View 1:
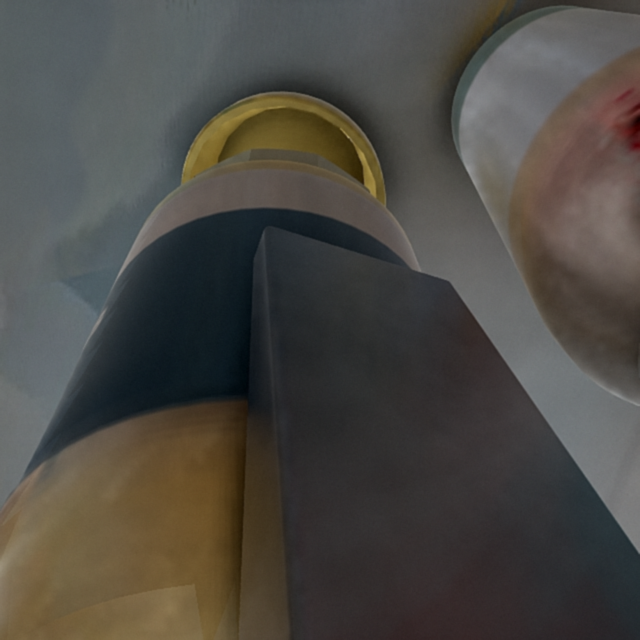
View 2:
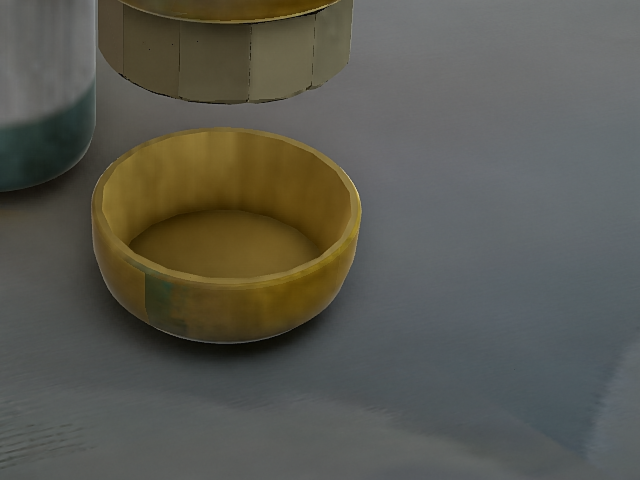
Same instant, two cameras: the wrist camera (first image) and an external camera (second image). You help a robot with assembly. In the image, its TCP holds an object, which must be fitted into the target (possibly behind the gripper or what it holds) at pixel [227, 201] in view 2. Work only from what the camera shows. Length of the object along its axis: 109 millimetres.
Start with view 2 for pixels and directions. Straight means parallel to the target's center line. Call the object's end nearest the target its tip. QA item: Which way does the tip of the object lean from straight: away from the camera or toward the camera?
The tip leans 6.9° toward the camera.

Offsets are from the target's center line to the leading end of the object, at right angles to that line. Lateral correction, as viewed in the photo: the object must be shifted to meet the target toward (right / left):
Right

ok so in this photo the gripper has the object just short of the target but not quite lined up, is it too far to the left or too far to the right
too far to the left

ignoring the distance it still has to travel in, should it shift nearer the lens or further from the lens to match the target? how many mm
nearer the lens, 3.2 mm

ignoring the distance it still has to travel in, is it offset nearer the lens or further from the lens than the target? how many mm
further from the lens, 3.2 mm

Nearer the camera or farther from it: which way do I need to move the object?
Nearer the camera.
